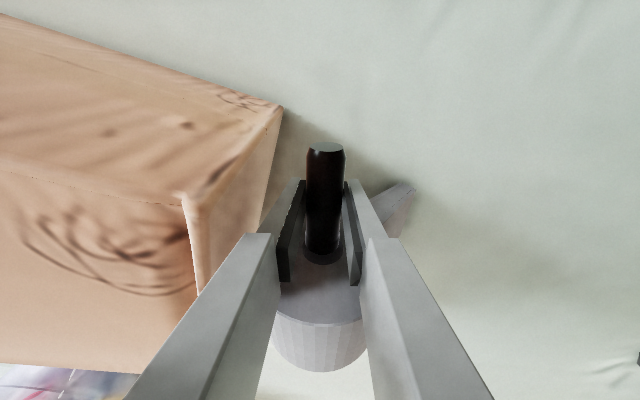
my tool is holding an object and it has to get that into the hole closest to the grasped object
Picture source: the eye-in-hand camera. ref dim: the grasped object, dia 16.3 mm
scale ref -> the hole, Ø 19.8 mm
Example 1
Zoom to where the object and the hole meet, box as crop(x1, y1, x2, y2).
crop(260, 140, 430, 310)
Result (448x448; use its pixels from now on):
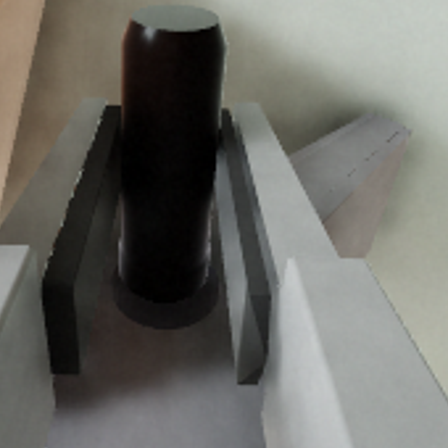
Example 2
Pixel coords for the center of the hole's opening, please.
(165, 283)
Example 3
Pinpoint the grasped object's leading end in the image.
(163, 268)
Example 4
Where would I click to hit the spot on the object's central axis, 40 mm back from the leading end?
(173, 65)
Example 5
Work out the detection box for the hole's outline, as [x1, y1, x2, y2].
[110, 244, 220, 329]
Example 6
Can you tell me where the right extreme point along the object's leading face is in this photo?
(207, 270)
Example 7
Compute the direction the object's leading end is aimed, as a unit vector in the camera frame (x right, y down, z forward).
[-0.03, 0.84, 0.53]
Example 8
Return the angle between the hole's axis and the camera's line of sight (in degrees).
42.1 degrees
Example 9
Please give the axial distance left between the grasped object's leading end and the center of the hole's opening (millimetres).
0.4 mm
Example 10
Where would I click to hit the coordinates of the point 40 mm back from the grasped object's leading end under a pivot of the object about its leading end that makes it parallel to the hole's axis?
(170, 68)
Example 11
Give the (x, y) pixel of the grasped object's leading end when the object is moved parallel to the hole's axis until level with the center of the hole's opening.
(163, 270)
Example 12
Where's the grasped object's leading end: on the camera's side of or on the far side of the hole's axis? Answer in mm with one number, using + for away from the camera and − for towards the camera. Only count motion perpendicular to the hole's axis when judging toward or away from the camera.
+3.2
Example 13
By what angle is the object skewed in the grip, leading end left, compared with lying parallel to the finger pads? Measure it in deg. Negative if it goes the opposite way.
+1.2
